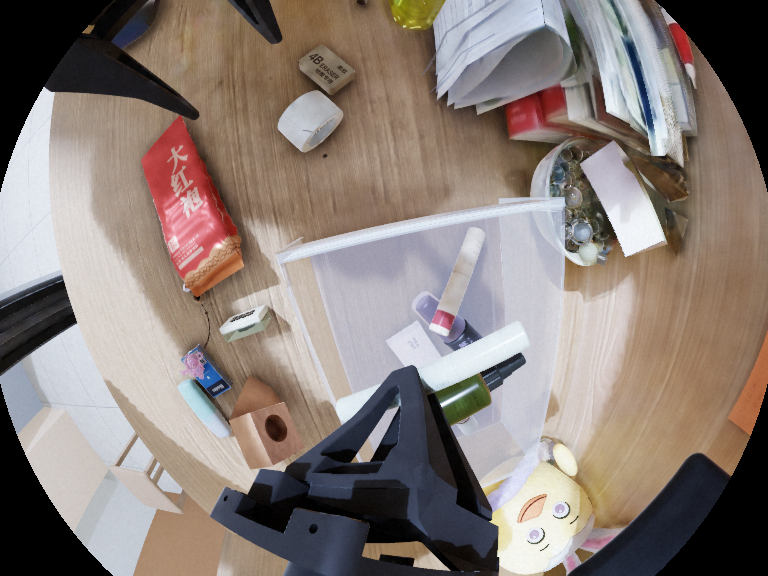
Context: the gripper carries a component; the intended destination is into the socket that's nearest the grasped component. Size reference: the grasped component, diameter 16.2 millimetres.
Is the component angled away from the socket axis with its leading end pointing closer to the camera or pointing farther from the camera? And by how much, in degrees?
4° farther
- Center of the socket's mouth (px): (276, 428)
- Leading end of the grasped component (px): (344, 411)
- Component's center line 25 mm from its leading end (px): (378, 399)
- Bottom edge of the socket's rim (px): (281, 441)
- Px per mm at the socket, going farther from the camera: 1.0
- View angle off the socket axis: 42°
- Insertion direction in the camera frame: [-0.84, 0.49, 0.25]
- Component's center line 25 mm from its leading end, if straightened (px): (378, 397)
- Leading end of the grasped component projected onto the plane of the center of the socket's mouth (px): (278, 432)
